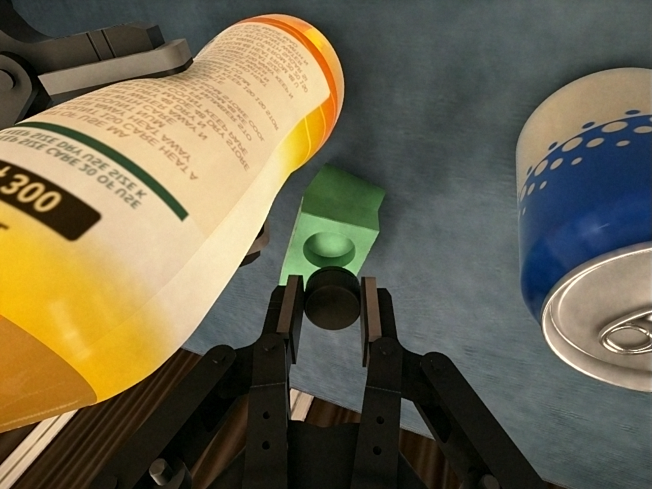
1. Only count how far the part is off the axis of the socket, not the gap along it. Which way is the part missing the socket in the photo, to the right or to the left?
It's missing it to the right.

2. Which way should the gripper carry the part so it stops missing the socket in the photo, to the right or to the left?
It should carry it to the left.

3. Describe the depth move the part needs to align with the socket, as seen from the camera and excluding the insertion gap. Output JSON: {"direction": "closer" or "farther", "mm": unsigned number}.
{"direction": "closer", "mm": 1.5}

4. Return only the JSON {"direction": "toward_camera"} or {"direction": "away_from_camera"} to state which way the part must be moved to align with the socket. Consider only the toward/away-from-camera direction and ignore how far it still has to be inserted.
{"direction": "toward_camera"}

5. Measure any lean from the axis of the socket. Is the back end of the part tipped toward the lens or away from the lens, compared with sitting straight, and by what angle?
Toward the lens, 15°
